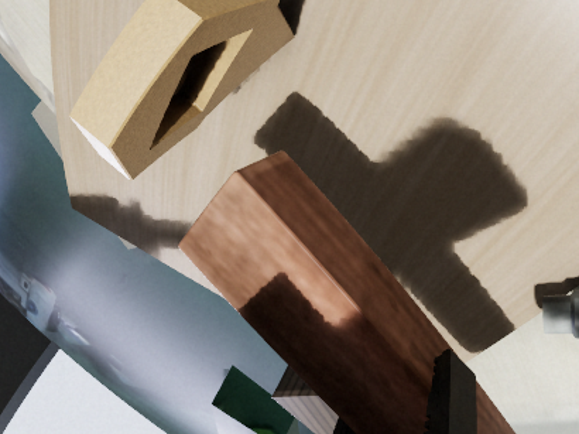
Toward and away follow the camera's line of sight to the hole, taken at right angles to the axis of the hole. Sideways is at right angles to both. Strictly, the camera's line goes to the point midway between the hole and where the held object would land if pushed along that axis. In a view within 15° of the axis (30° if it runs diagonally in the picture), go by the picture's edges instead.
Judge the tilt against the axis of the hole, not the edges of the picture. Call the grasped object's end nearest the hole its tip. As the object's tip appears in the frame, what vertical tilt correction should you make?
Tip tilted down

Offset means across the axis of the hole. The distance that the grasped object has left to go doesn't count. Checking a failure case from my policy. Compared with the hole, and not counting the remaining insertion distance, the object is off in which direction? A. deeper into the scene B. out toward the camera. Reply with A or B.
A

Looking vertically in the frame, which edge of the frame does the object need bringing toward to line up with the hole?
The top edge

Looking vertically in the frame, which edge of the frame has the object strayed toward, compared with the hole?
The bottom edge

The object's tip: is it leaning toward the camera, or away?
away

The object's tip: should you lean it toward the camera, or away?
toward

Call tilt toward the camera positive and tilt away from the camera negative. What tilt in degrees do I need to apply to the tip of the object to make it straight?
+8.0°
